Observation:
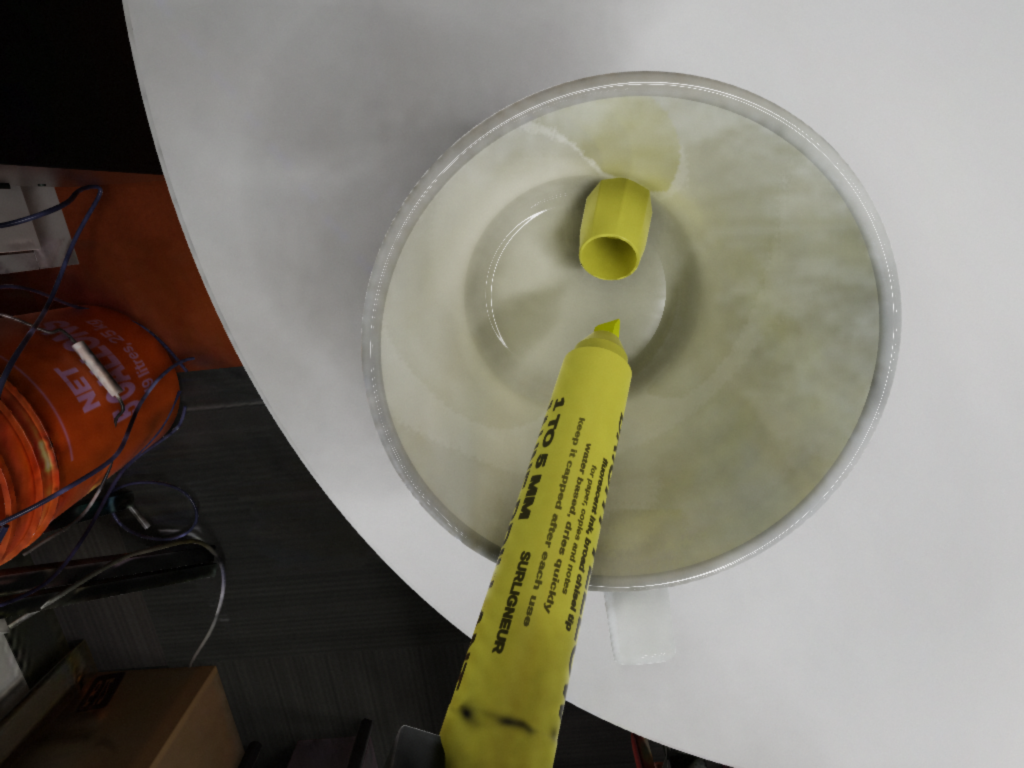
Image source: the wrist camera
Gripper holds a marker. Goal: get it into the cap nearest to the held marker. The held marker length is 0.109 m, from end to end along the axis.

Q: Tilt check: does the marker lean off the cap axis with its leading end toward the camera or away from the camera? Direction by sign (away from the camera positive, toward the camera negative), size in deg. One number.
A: 0.9

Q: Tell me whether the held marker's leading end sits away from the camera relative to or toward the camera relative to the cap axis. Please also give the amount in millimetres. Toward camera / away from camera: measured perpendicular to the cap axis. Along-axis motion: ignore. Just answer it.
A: away, 0.4 mm

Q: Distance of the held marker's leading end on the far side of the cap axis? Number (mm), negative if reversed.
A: 0.4

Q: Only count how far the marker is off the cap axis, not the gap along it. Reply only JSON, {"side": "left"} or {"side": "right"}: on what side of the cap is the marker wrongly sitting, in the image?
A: {"side": "right"}

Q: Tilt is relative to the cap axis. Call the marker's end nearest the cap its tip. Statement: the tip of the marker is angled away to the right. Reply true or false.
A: true

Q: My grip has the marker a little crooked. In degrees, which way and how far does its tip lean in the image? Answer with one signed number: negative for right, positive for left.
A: -3.4°
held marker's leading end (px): [612, 320]
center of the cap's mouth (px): [608, 258]
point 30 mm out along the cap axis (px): [591, 343]
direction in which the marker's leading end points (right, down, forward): [0.29, -0.77, 0.56]
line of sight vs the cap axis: 41.7°

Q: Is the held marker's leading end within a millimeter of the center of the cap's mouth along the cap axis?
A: no
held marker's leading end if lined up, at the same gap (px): [597, 316]
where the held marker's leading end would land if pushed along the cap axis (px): [622, 261]
